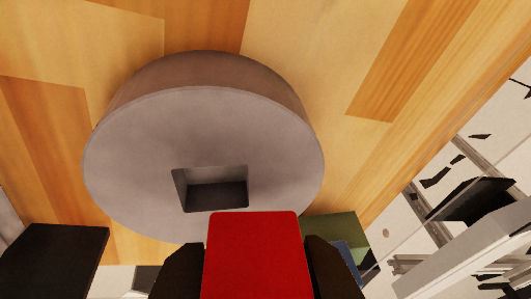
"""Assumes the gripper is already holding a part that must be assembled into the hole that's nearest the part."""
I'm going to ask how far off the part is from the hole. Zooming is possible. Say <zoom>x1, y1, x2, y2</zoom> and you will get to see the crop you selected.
<zoom>100, 79, 320, 299</zoom>
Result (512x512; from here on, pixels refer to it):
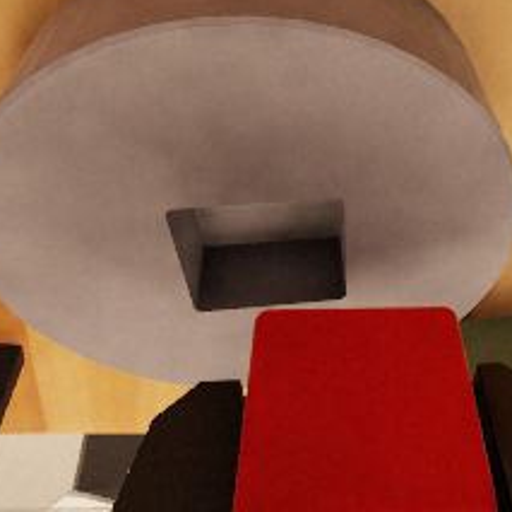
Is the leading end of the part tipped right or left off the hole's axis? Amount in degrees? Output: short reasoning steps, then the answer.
Leading end at (354, 358)
20 mm back along its center line: (358, 490)
If it were straight, that would be at (367, 490)
The difference has a component of 9.3 px left
At about 7.27 px/mm, that's 9.3 / 7.27 = 1.3 mm
Its rear end leans asin(1.3 / 20) = 4° that way, so its leading end points right
Final answer: Right, 4 degrees
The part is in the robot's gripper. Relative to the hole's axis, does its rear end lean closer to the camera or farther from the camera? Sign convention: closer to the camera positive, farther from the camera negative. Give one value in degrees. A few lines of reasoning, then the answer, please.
Leading end at (354, 358)
20 mm back along its center line: (358, 490)
If it were straight, that would be at (367, 490)
The difference has a component of 1.4 px closer to the camera
At about 2.77 px/mm, that's 1.4 / 2.77 = 0.5 mm
Its rear end leans asin(0.5 / 20) = 1° that way, so its leading end points farther from the camera
Final answer: 1
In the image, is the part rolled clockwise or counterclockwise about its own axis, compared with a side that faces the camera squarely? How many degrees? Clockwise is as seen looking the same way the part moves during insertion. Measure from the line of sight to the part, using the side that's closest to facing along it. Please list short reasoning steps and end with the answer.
Across its leading end, its midline runs from (262, 360) to (443, 356)
Square to the camera, that would run from (263, 363) to (443, 354)
So it's rolled about 3° clockwise
Final answer: Clockwise, 3 degrees
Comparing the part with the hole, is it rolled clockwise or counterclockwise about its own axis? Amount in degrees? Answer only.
Clockwise, 2 degrees
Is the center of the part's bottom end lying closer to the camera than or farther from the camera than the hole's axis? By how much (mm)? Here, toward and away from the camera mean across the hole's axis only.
Closer, 1.4 mm
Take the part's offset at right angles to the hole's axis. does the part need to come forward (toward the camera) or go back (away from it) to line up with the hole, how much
back, 1.4 mm
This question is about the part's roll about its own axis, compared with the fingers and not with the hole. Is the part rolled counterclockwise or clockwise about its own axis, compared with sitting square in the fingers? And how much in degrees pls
Clockwise, 2 degrees
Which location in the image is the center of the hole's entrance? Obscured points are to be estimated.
(264, 259)
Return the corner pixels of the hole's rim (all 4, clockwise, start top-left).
(163, 210), (344, 197), (346, 299), (195, 312)
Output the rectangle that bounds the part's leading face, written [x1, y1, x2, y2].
[255, 302, 456, 406]
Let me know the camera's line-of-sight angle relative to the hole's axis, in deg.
51 degrees
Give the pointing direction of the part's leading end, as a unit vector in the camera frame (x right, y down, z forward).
[-0.07, -0.65, 0.76]
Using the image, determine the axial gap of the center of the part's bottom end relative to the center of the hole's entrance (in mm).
22.9 mm
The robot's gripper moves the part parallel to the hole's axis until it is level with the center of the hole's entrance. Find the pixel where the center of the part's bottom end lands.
(343, 250)
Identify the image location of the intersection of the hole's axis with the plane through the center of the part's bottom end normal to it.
(261, 371)
